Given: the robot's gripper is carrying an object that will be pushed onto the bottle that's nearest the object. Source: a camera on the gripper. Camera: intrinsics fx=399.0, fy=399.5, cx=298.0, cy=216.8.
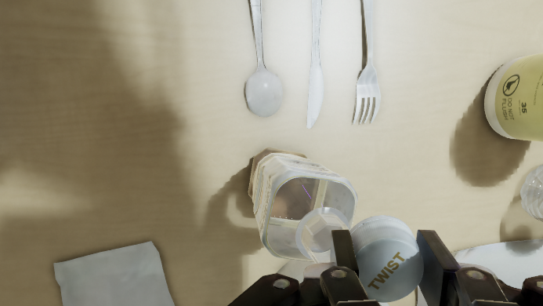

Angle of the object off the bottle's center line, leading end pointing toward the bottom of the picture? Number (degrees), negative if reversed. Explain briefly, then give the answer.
Leading end at [378, 248]
20 mm back along its center line: [386, 269]
If it were straight, that would be at [396, 264]
The difference has a component of 4.9 px toward the bottom of the picture
At about 2.36 px/mm, that's 4.9 / 2.36 = 2.1 mm
Its rear end leans asin(2.1 / 20) = 6° that way, so its leading end points toward the top of the picture
Final answer: -6
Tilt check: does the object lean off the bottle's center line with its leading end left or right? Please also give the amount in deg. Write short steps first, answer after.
Leading end at [378, 248]
20 mm back along its center line: [386, 269]
If it were straight, that would be at [396, 264]
The difference has a component of 9.3 px left
At about 2.39 px/mm, that's 9.3 / 2.39 = 3.9 mm
Its rear end leans asin(3.9 / 20) = 11° that way, so its leading end points right
Final answer: 11° right
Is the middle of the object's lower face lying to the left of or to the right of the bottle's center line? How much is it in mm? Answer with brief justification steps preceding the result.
Leading end at [378, 248], bottle at [332, 246]
Gap along the axis ≈ 33.5 mm
Pushed straight on, it lands at [354, 226]
Its miss has a component of 22.2 px right
Scale that way ≈ 1.85 px/mm
Offset = 22.2 / 1.85 = 12.0 mm
Final answer: 12.0 mm right
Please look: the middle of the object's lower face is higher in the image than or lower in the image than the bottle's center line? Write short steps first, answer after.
Leading end at [378, 248], bottle at [332, 246]
Gap along the axis ≈ 33.5 mm
Pushed straight on, it lands at [354, 226]
Its miss has a component of 18.3 px toward the top of the picture
Scale that way ≈ 1.82 px/mm
Offset = 18.3 / 1.82 = 10.1 mm
Final answer: Higher
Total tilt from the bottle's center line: 13°
